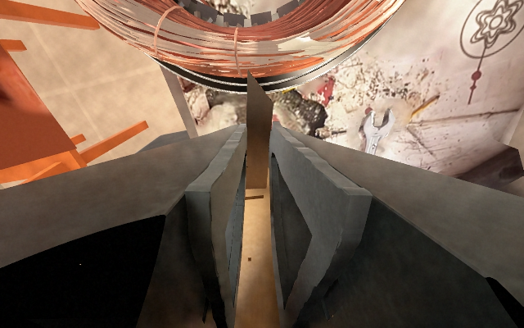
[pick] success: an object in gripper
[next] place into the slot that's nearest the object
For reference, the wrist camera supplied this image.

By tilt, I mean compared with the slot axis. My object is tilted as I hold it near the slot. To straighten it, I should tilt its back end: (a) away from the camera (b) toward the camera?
a

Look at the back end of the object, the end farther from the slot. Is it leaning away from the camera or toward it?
Toward it

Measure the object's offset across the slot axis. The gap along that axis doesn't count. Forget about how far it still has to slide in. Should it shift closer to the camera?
Yes

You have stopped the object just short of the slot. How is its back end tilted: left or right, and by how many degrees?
Right, 10.4°

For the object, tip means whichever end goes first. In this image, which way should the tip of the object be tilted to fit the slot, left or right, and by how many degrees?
Right, 10.4 degrees

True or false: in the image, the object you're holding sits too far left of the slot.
False

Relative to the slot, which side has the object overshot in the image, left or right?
Right
